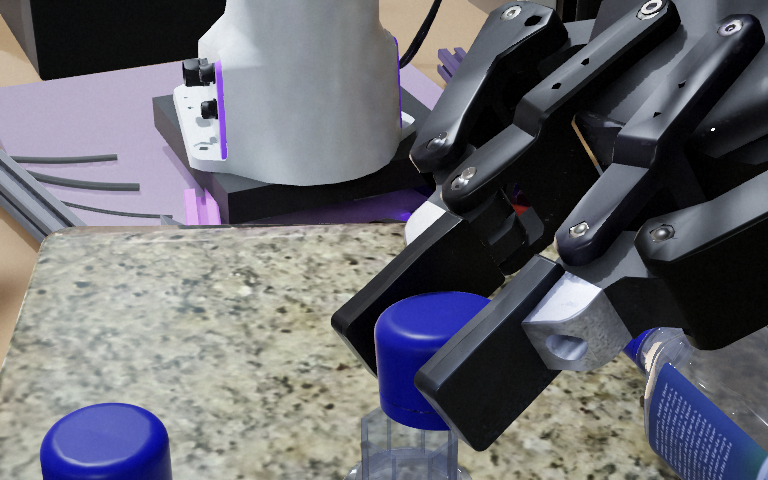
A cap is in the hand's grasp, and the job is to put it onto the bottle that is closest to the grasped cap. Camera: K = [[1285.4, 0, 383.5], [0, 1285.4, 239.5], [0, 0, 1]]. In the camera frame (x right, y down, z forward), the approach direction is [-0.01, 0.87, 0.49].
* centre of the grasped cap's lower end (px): (446, 398)
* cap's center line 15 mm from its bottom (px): (442, 336)
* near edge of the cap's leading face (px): (445, 431)
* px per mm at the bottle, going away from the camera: 2.6
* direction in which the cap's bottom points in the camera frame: [0.08, 0.93, 0.35]
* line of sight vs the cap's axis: 62.5°
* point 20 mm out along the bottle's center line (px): (410, 357)
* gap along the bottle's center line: 17.7 mm
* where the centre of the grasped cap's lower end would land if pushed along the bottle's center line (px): (444, 462)
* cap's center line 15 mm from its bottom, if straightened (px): (448, 341)
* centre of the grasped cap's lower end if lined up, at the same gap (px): (410, 365)
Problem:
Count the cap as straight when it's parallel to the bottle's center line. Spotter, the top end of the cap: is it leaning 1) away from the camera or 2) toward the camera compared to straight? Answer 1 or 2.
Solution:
1
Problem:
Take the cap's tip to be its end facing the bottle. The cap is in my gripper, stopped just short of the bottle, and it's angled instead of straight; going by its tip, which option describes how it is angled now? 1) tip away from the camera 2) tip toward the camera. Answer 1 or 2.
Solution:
2
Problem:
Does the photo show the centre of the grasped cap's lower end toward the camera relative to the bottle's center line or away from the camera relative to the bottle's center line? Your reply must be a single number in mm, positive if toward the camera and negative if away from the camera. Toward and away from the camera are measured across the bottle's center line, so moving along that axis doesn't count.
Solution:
+12.2
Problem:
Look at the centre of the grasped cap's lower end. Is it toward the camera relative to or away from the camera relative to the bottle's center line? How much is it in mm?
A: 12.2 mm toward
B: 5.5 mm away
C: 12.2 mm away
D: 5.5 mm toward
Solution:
A
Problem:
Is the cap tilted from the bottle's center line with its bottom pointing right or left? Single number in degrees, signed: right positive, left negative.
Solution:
+5.2
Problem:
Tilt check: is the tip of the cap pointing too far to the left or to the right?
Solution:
right
